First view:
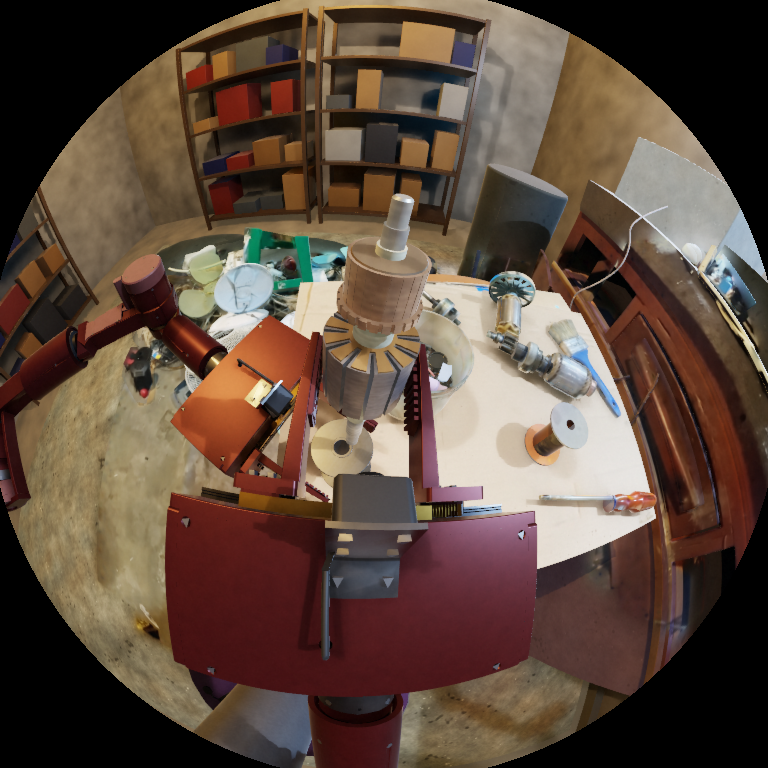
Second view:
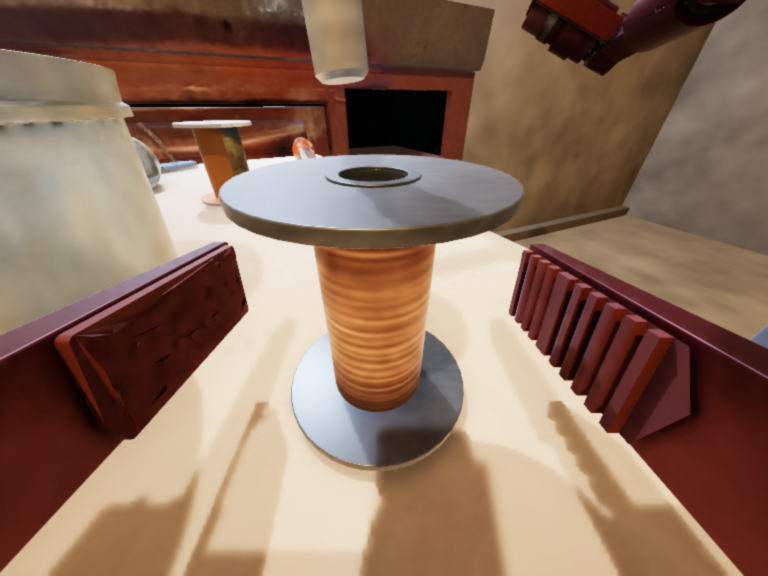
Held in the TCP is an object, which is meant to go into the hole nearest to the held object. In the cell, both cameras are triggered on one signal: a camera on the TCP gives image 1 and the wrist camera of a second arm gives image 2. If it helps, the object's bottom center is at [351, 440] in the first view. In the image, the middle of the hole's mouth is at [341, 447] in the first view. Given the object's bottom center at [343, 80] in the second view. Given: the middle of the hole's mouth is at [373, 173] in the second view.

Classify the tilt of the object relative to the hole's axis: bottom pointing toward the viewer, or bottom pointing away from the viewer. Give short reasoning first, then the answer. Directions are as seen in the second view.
Bottom at [343, 80]
10 mm back along its center line: [332, 7]
If it were straight, that would be at [337, 5]
The difference has a component of 1.3 px away from the viewer
At about 1.83 px/mm, that's 1.3 / 1.83 = 0.7 mm
Its top leans asin(0.7 / 10) = 4° that way, so its bottom points toward the viewer
=> Toward
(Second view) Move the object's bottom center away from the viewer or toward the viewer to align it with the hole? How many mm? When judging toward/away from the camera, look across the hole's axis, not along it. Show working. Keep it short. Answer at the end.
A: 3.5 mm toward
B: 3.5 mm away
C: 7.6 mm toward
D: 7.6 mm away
The second view: bottom at [343, 80], hole at [373, 173]
The first view: bottom at [351, 440], hole at [341, 447]
Let g be the gap along the axis, d the offset away from the second view's camera, and s the offset to the right in the second view
s ≈ -5.1 mm
In the second view it looks 16.0 mm out along the axis: 0.98 g + 0.2 d + 0.01 s = 16.0
In the first view it looks 9.2 mm across the axis (right is positive): 0.79 d - 0.62 s = 9.2
Solving: g = 14.8 mm, d = 7.6 mm
=> C
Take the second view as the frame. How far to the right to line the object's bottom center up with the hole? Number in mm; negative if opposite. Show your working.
Bottom at [343, 80], hole at [373, 173]
Gap along the axis ≈ 14.9 mm
Pushed straight in, it lands at [348, 166]
Its miss has a component of 24.3 px to the left
Scale that way ≈ 4.78 px/mm
Offset = 24.3 / 4.78 = 5.1 mm
=> 5.1
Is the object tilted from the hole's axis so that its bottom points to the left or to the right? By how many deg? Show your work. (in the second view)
Bottom at [343, 80]
10 mm back along its center line: [332, 7]
If it were straight, that would be at [337, 5]
The difference has a component of 5.6 px to the left
At about 5.99 px/mm, that's 5.6 / 5.99 = 0.9 mm
Its top leans asin(0.9 / 10) = 5° that way, so its bottom points to the right
=> Right, 5 degrees
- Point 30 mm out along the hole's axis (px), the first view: [339, 434]
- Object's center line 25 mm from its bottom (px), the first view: [354, 427]
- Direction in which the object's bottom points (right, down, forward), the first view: [-0.18, 0.57, 0.80]
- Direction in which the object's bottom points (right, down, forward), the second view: [0.10, 0.85, 0.52]
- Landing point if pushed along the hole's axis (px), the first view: [352, 446]
